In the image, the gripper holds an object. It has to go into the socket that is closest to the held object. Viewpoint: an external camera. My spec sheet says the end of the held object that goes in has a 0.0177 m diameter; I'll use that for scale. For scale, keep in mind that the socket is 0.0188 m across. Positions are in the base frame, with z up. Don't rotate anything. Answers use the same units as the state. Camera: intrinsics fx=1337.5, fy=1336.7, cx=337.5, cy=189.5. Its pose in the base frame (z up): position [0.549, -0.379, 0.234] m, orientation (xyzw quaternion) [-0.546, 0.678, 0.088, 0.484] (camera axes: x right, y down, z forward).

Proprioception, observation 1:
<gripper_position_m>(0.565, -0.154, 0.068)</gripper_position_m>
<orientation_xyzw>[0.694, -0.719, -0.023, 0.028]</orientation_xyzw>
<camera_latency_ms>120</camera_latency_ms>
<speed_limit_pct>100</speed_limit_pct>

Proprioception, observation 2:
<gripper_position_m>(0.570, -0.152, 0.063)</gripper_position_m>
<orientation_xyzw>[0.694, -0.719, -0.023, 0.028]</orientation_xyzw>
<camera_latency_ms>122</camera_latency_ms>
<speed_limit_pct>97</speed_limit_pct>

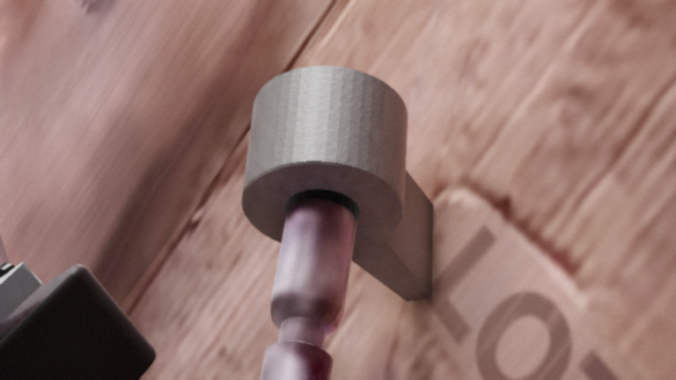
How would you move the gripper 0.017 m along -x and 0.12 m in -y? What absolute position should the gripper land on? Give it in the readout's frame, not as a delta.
(0.553, -0.272, 0.063)
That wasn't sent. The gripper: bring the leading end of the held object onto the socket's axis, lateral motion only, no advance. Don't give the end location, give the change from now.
(0.000, 0.002, -0.001)
